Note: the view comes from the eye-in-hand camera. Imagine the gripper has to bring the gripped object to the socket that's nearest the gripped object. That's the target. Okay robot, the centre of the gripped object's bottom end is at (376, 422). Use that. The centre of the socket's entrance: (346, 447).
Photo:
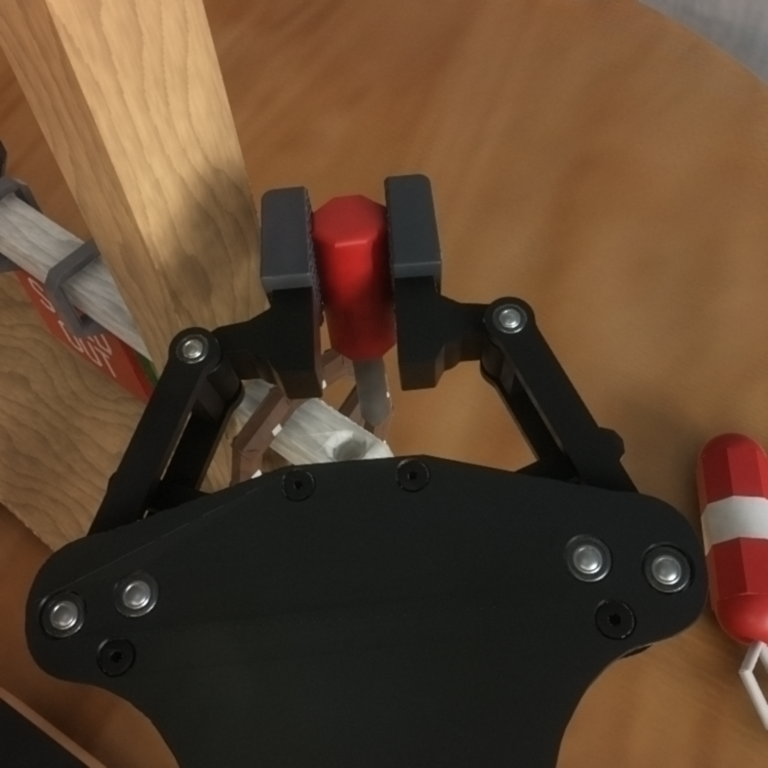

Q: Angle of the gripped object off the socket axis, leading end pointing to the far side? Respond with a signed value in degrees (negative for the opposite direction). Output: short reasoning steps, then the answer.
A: If it were straight, the gripped object would be seen about 34° from end-on
It's seen about 38° from end-on
Its top leans 38 - 34 = 4° to the far side, so its leading end points to the near side
=> -4
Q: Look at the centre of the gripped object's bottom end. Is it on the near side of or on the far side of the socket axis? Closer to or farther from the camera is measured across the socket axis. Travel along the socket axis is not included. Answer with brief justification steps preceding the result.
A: Leading end at (376, 422), socket at (346, 447)
Gap along the axis ≈ 15.0 mm
Pushed straight in, it lands at (381, 457)
Its miss has a component of 16.5 px to the near side
Scale that way ≈ 3.69 px/mm
Offset = 16.5 / 3.69 = 4.5 mm
=> near side
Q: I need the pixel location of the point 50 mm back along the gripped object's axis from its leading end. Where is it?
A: (352, 244)
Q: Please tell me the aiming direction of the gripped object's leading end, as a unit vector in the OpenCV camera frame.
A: [0.08, 0.64, 0.76]
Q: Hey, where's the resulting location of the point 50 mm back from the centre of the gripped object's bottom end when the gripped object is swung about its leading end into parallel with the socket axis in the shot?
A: (352, 259)
